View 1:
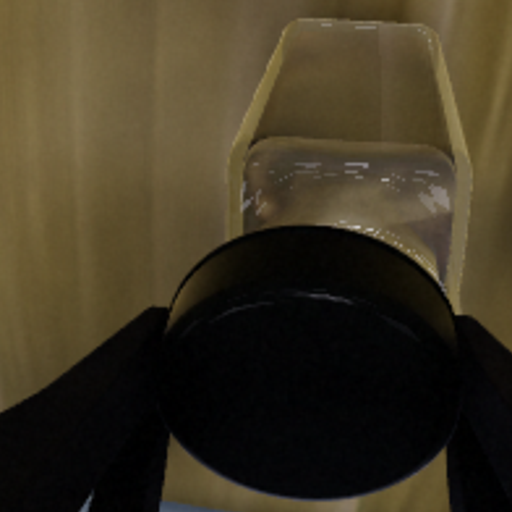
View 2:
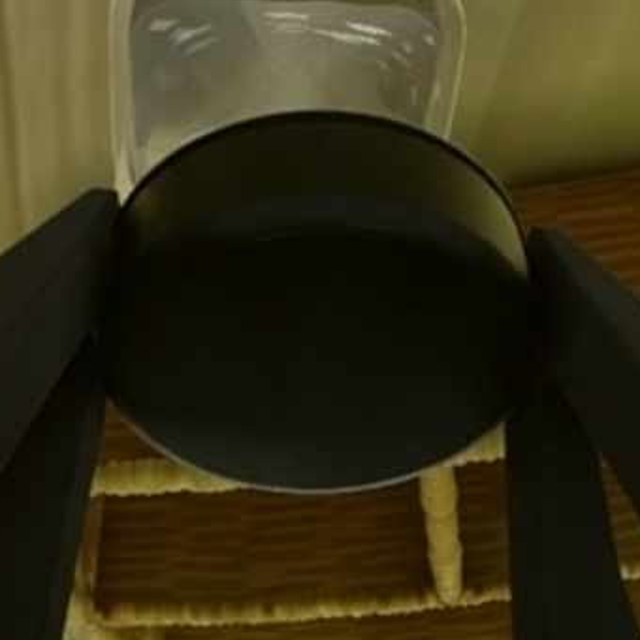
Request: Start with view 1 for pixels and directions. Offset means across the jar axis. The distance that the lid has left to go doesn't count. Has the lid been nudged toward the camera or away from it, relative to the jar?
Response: Away from it

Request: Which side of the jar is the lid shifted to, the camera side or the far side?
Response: The far side, 1 mm.

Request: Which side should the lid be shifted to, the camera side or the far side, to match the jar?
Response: The camera side, 1 mm.

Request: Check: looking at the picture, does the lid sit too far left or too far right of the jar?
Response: Too far left

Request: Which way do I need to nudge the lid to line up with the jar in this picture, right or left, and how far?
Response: Right, 4 mm

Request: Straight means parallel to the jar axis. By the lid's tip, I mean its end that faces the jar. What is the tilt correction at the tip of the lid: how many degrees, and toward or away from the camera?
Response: 2° away from the camera

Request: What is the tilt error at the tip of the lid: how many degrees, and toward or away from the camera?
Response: 2° toward the camera
